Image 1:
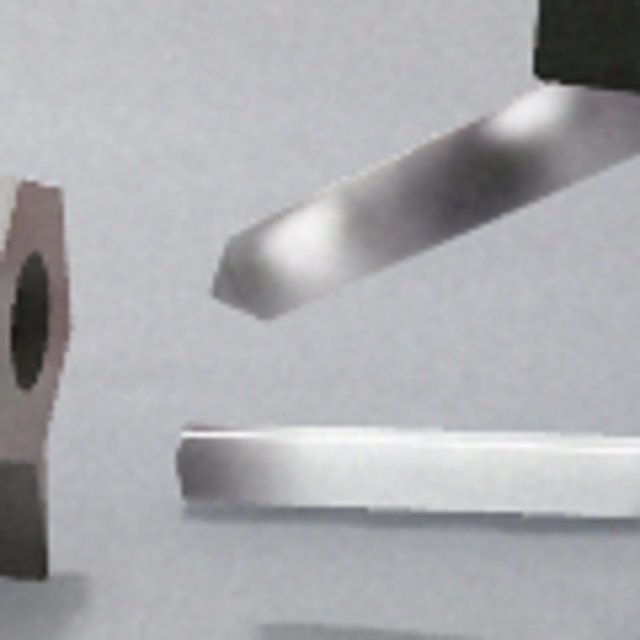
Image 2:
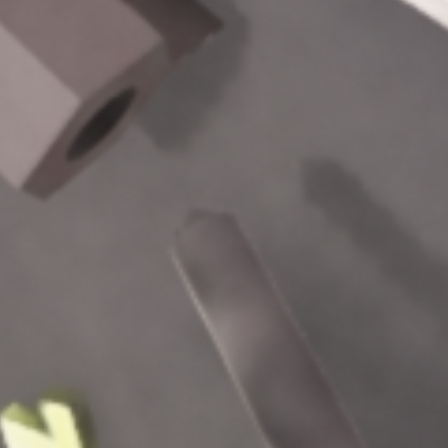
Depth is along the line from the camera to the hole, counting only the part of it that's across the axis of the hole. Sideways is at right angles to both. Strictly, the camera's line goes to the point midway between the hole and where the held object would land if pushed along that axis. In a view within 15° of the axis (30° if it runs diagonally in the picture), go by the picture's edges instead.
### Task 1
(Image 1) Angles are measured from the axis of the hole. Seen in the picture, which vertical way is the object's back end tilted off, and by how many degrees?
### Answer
Up, 27.3°
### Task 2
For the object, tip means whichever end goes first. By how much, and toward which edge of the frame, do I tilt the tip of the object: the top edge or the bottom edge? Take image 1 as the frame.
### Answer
27.3° toward the top edge
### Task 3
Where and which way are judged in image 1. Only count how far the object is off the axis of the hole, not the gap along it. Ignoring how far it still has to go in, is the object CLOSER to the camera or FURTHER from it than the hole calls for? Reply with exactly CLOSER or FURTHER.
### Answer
FURTHER
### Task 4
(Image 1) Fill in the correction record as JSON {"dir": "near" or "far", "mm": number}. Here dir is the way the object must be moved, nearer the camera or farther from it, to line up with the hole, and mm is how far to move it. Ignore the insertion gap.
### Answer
{"dir": "near", "mm": 1.7}
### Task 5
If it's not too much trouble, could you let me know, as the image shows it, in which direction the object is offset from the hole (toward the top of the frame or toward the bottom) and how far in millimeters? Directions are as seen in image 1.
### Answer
Toward the top of the frame, 3.1 mm
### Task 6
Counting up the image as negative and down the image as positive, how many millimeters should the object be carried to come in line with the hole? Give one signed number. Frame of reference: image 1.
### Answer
+3.1 mm
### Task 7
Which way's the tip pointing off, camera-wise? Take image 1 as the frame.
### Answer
Away from the camera.
